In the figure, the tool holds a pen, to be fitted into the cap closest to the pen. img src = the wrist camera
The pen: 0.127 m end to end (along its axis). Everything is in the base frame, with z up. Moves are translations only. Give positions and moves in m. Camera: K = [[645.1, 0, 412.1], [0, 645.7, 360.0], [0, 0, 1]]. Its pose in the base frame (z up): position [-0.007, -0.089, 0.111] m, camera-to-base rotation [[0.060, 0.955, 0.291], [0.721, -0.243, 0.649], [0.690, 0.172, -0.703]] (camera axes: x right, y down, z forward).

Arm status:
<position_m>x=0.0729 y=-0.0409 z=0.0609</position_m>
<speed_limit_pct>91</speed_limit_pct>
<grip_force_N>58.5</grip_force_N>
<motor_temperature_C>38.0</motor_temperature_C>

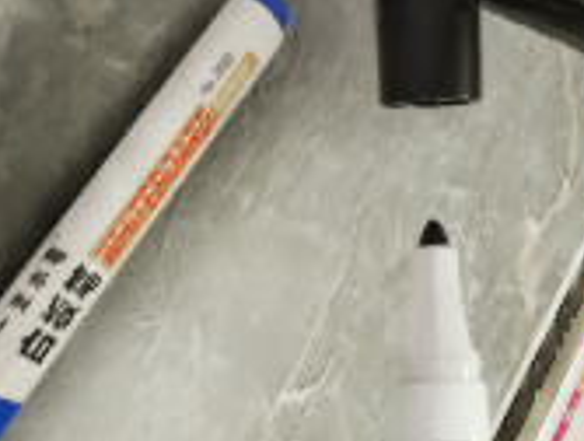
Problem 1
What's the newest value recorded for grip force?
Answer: 58.5 N
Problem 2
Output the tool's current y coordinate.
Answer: -0.0409
